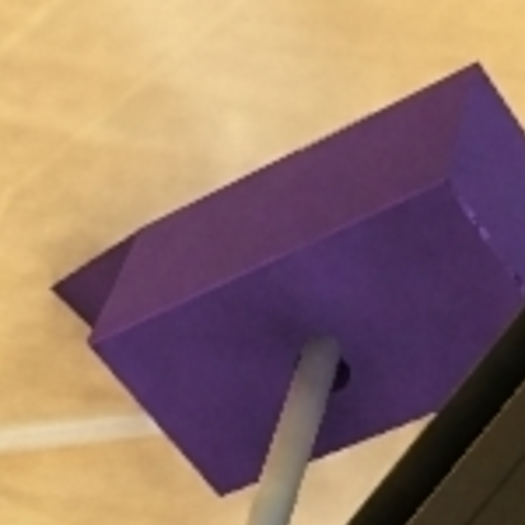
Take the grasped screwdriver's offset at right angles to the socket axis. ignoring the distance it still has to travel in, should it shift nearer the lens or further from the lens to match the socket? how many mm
further from the lens, 7 mm
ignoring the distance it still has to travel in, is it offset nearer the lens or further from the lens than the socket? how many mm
nearer the lens, 7 mm
